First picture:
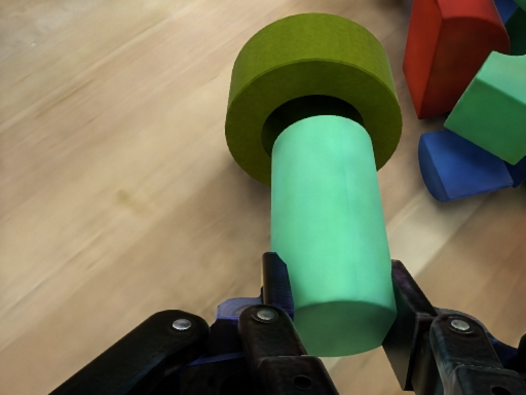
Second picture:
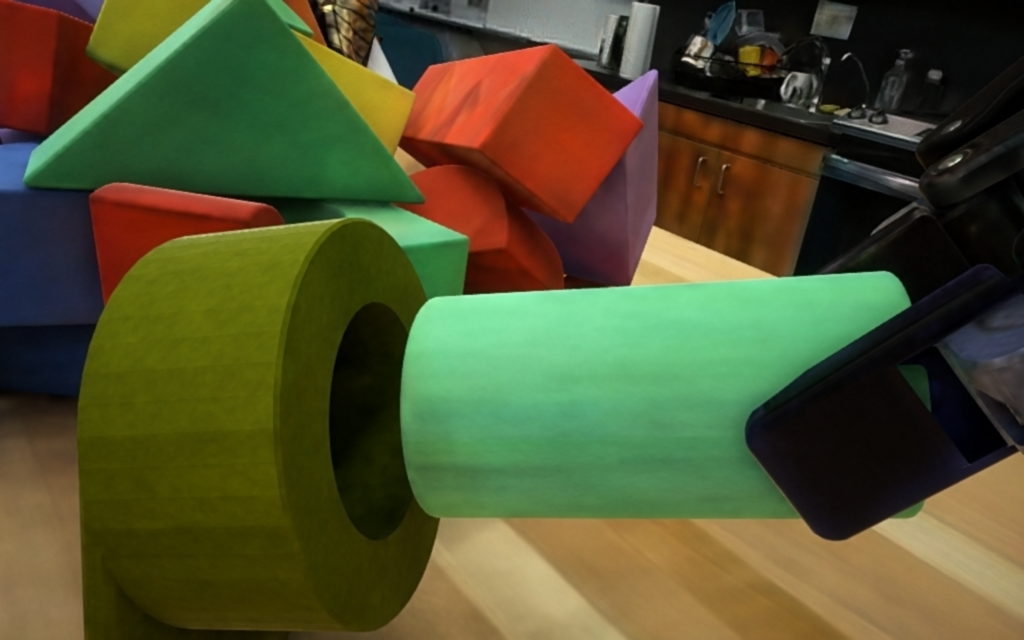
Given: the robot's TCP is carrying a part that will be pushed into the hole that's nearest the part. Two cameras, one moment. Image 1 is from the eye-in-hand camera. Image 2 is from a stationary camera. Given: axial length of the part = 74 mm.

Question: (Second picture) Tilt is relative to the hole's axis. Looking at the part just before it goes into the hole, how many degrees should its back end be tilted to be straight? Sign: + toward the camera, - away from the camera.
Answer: +2°

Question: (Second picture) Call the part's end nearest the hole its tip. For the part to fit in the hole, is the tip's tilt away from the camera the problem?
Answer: No

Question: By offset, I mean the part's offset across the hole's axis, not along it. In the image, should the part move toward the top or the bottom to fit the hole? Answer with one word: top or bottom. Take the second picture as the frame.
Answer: bottom

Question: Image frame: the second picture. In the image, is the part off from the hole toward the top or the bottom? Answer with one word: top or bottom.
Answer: top

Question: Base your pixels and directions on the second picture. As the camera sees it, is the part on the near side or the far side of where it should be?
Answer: the far side
